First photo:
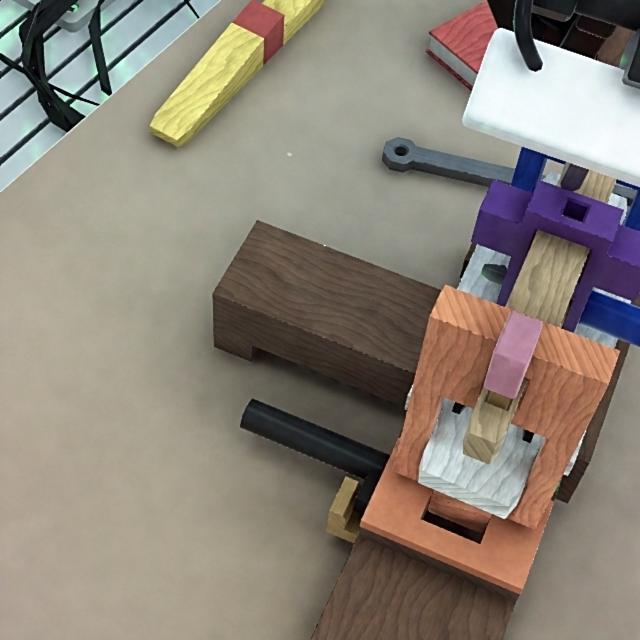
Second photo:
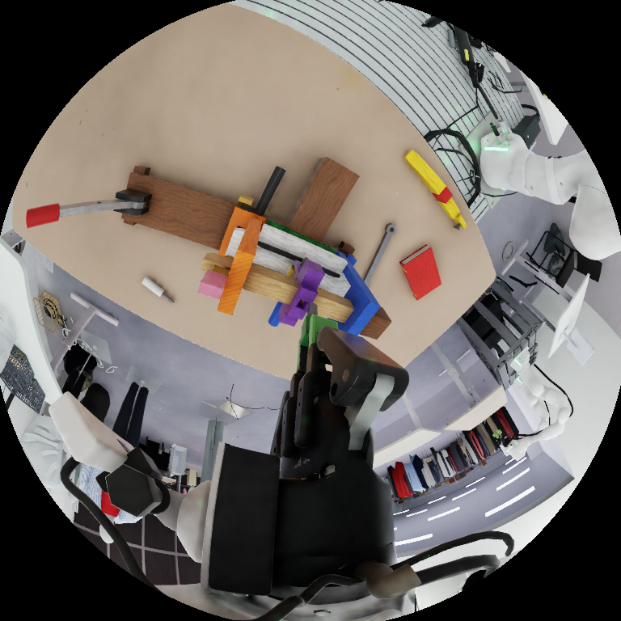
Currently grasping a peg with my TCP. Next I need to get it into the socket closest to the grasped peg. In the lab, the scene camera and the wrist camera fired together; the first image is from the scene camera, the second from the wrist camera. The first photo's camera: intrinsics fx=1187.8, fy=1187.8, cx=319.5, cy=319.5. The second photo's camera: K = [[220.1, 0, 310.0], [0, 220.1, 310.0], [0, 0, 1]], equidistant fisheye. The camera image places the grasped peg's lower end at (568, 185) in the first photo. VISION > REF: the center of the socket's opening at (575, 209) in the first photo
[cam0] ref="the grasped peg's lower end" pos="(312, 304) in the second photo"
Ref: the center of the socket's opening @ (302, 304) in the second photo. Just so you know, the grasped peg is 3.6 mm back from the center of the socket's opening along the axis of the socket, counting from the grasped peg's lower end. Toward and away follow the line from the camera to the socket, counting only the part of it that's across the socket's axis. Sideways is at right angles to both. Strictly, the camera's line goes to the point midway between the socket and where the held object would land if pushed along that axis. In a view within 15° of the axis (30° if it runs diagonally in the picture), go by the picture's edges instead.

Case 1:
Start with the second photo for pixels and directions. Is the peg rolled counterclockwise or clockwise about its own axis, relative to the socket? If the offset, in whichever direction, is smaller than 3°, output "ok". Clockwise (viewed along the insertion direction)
counterclockwise
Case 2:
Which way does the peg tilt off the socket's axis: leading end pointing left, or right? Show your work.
Leading end at (312, 304)
10 mm back along its center line: (312, 310)
If it were straight, that would be at (313, 310)
The difference has a component of 1.6 px left
At about 1.05 px/mm, that's 1.6 / 1.05 = 1.5 mm
Its back end leans asin(1.5 / 10) = 9° that way, so its leading end points right
Final answer: right
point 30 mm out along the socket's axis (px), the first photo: (594, 159)
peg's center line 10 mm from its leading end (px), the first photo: (574, 171)
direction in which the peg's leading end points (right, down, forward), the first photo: [-0.08, 0.43, 0.90]
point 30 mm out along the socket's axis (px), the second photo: (306, 323)
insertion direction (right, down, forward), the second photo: [-0.15, -0.60, 0.79]
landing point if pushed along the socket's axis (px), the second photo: (311, 302)
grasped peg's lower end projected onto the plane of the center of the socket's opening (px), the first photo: (565, 191)
